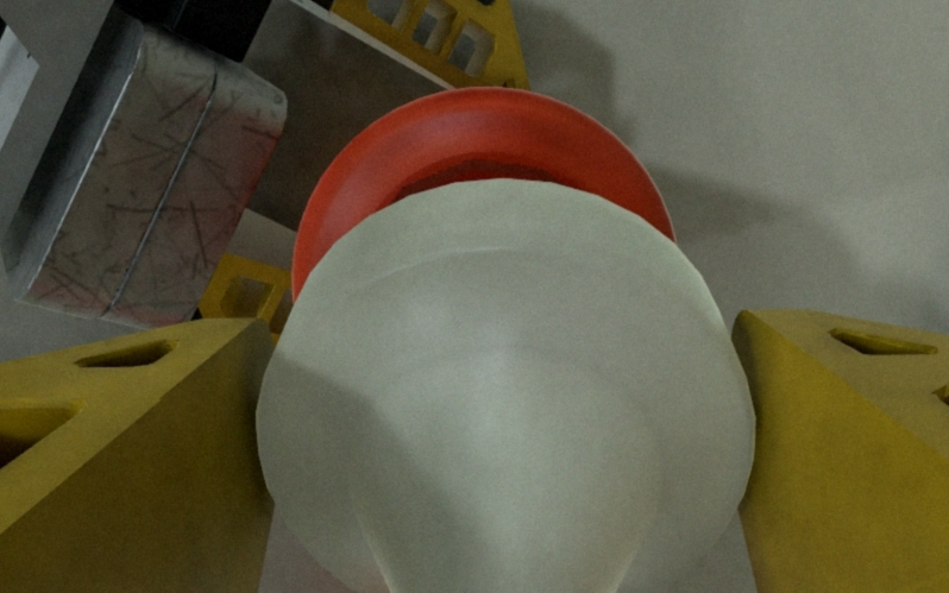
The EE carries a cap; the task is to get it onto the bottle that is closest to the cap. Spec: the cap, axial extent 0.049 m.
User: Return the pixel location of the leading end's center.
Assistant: [504, 374]
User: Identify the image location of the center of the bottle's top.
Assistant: [489, 299]
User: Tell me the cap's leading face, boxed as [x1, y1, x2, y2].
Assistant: [287, 172, 724, 537]
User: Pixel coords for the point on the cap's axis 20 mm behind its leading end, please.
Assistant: [501, 539]
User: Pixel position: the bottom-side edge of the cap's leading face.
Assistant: [504, 537]
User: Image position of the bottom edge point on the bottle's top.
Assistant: [489, 436]
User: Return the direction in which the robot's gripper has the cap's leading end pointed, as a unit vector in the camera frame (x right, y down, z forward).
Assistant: [0.04, -0.42, 0.91]
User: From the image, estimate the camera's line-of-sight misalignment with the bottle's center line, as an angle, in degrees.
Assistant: 10.9°
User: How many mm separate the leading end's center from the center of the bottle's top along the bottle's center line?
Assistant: Can't tell exactly when looking along the axis: roughly 18 to 29 mm. A look from the side would settle it.
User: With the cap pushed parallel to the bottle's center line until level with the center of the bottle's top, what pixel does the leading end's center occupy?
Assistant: [492, 315]
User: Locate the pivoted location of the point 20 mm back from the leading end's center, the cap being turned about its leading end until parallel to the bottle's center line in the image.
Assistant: [519, 452]
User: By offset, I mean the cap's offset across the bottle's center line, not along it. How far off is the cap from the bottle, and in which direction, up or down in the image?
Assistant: 2 mm down
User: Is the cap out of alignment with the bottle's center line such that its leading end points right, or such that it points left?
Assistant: right
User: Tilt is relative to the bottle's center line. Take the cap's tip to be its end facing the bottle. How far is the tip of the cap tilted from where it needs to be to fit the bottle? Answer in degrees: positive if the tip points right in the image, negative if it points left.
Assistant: +3.3°
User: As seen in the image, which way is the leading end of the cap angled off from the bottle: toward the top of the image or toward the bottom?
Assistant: top
